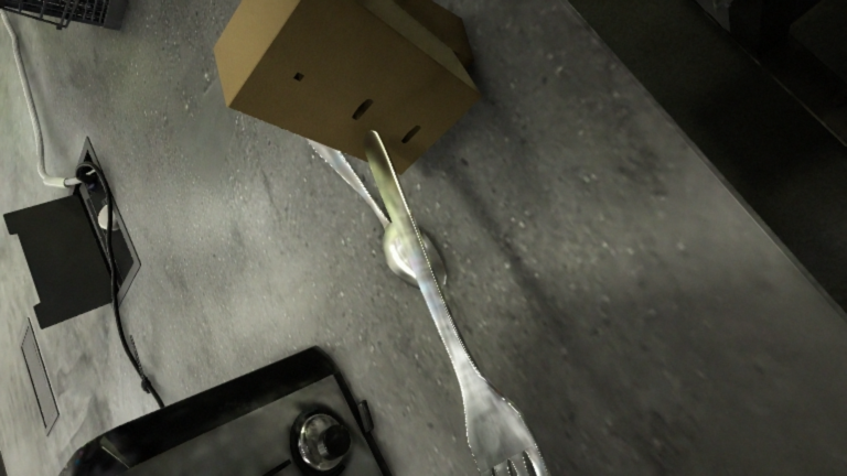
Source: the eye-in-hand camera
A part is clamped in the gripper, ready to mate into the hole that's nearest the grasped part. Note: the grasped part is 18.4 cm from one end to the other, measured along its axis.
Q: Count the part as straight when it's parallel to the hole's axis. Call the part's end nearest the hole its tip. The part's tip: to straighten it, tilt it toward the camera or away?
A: Toward, by 7°.
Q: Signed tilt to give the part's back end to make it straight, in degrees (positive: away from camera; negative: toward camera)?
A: +7°
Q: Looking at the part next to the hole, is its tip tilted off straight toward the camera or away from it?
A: Its tip is tilted off away from the camera.
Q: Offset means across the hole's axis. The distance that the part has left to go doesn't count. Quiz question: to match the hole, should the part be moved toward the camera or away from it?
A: Toward it
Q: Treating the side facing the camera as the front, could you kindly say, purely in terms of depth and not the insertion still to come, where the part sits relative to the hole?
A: Behind it
